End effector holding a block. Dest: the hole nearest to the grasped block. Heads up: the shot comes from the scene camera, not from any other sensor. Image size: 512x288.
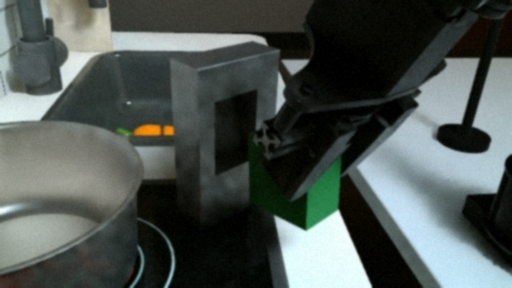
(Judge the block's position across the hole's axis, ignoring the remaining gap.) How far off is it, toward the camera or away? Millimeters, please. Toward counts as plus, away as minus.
-9.0 mm
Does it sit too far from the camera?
Yes.
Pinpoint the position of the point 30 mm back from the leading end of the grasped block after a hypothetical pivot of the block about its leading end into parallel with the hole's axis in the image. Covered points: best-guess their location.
[310, 185]
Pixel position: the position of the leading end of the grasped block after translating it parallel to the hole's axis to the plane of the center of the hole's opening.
[240, 147]
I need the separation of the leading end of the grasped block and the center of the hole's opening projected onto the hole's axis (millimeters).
19.6 mm
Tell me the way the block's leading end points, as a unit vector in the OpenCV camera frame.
[-0.71, -0.27, 0.65]
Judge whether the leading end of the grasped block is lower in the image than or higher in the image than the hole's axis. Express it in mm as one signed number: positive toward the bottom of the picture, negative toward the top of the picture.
6.1
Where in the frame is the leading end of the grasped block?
[265, 161]
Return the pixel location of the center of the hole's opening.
[236, 132]
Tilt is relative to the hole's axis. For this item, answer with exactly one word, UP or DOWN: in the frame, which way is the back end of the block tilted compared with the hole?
UP
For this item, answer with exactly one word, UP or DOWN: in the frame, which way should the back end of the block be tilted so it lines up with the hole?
DOWN
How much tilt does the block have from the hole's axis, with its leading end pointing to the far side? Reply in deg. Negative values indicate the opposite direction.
2
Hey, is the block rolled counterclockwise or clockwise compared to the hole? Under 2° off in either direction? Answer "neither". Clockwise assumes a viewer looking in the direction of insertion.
neither
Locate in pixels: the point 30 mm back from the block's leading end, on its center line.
[311, 179]
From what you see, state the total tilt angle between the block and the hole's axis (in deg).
5°
